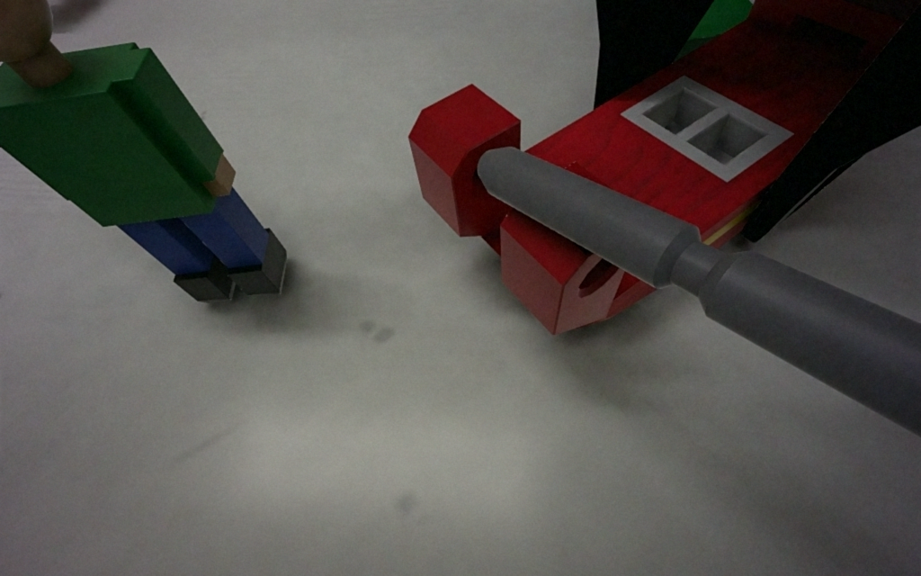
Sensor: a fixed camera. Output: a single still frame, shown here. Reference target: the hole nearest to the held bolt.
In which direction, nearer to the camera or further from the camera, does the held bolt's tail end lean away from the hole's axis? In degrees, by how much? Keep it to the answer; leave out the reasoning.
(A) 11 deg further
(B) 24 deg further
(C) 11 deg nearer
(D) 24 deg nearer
C
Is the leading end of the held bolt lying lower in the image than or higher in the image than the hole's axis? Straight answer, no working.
higher
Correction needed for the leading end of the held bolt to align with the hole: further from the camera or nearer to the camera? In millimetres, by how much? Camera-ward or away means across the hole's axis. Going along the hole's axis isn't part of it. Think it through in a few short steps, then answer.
Leading end at (488, 164), hole at (492, 174)
Gap along the axis ≈ 5.8 mm
Pushed straight in, it lands at (467, 146)
Its miss has a component of 37.0 px nearer to the camera
Scale that way ≈ 3.37 px/mm
Offset = 37.0 / 3.37 = 11.0 mm
So: 11.0 mm further
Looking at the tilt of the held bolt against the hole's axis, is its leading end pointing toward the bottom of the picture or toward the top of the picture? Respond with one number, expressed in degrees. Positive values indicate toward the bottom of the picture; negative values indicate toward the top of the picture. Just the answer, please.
10
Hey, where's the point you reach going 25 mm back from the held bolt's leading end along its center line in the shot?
(611, 225)
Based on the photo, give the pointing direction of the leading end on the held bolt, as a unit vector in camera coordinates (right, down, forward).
[-0.58, -0.49, 0.65]
